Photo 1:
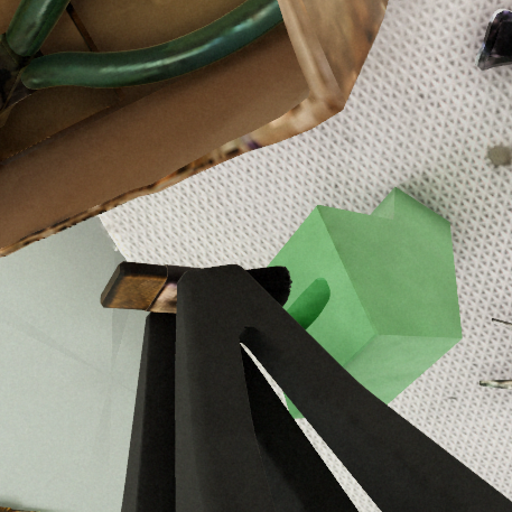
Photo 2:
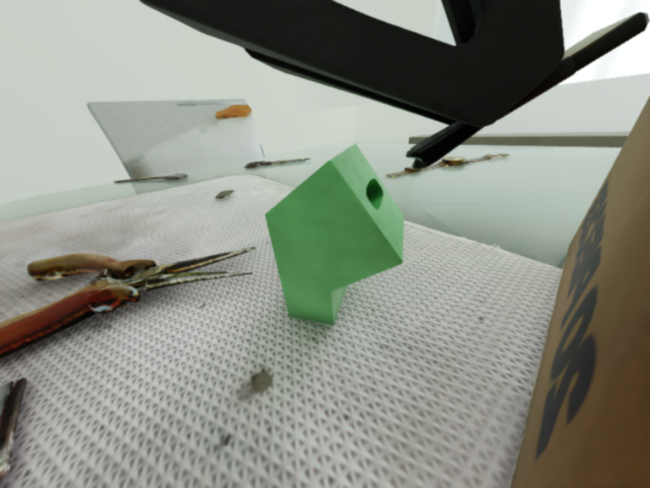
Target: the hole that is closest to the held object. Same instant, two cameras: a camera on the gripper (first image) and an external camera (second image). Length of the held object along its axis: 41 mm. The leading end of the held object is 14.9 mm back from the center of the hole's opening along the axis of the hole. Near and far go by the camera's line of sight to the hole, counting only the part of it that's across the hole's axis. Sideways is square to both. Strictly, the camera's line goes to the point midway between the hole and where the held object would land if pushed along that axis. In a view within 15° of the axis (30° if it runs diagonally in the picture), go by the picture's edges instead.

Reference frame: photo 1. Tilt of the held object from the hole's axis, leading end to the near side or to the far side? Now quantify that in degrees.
near side, 3°

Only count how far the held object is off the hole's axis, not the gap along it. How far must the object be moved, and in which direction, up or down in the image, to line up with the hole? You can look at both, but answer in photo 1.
2.6 mm down

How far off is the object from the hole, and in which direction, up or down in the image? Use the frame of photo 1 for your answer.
2.6 mm up

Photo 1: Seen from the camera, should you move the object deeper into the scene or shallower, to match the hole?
Deeper
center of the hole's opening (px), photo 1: [303, 311]
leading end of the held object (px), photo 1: [282, 298]
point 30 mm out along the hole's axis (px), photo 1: [202, 304]
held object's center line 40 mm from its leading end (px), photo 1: [114, 285]
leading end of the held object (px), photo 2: [408, 162]
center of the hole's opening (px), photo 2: [375, 192]
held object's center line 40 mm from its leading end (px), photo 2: [613, 32]
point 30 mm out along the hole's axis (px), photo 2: [466, 134]
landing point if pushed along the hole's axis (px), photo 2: [364, 191]
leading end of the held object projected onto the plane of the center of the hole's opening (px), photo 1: [330, 302]
